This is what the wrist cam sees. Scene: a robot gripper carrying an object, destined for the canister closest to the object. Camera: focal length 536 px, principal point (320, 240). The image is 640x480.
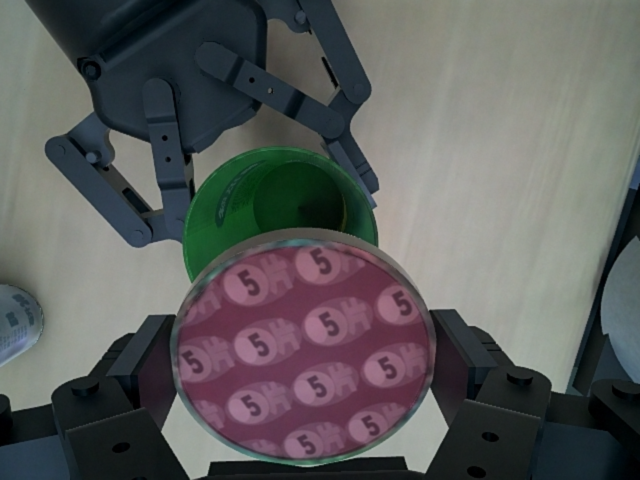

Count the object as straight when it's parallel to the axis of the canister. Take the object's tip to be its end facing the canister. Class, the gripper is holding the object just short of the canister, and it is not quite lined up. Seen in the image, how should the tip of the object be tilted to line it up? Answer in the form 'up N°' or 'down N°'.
down 14°

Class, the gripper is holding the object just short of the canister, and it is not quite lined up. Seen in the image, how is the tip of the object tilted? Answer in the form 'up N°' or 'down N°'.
up 14°

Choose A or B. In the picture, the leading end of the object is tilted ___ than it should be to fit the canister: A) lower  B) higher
B

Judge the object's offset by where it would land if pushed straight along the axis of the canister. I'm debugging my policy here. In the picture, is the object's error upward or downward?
Downward

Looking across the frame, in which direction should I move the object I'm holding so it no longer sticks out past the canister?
To the left.
